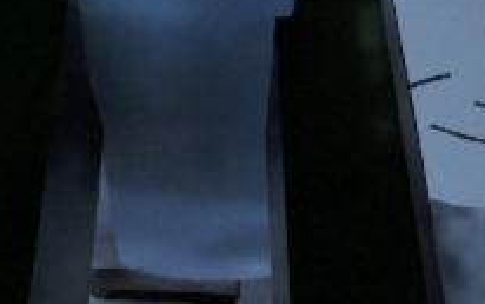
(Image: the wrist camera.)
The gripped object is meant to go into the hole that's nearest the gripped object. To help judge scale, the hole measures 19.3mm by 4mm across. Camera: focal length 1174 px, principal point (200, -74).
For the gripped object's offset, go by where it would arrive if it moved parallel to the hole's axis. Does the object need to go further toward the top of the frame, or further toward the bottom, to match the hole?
Further toward the bottom

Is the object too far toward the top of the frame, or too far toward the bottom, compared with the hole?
Too far toward the top

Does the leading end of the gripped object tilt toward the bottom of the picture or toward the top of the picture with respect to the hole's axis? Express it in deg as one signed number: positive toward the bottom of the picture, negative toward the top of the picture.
5

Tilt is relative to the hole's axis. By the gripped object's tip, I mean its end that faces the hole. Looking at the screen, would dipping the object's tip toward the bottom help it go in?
No
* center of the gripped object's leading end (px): (201, 270)
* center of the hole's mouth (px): (164, 285)
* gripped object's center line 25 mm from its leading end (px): (196, 216)
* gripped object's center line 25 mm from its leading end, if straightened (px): (198, 238)
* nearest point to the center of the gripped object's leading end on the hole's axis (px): (161, 277)
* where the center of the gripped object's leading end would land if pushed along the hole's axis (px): (201, 278)
